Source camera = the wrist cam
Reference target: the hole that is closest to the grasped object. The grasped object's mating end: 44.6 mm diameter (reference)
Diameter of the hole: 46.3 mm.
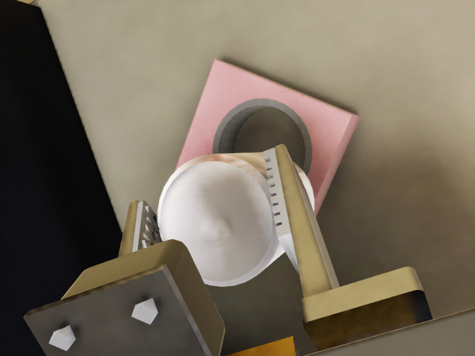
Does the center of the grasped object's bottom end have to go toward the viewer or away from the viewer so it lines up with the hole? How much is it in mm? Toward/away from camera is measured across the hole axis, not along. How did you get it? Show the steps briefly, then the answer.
Leading end at [265, 202], hole at [260, 152]
Gap along the axis ≈ 24.0 mm
Pushed straight in, it lands at [283, 196]
Its miss has a component of 14.4 px toward the viewer
Scale that way ≈ 1.91 px/mm
Offset = 14.4 / 1.91 = 7.5 mm
So: 7.5 mm away
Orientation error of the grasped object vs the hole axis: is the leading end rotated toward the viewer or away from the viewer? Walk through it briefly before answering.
If it were straight, the grasped object would be seen about 22° from end-on
It's seen about 18° from end-on
Its rear end leans 22 - 18 = 4° toward the viewer, so its leading end points away from the viewer
So: Away
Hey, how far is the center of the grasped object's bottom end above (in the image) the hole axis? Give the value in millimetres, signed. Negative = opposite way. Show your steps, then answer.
Leading end at [265, 202], hole at [260, 152]
Gap along the axis ≈ 24.0 mm
Pushed straight in, it lands at [283, 196]
Its miss has a component of 47.4 px toward the bottom of the picture
Scale that way ≈ 2.03 px/mm
Offset = 47.4 / 2.03 = 23.3 mm
So: -23.3
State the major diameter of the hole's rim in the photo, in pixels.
94
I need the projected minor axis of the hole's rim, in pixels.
87
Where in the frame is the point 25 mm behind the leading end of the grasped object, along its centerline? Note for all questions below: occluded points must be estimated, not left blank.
[247, 208]
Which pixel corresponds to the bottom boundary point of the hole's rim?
[269, 198]
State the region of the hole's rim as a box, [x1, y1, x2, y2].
[218, 105, 305, 198]
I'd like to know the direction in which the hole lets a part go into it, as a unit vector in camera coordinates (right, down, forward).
[0.41, -0.08, 0.91]
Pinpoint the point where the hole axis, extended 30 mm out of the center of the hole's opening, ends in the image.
[235, 154]
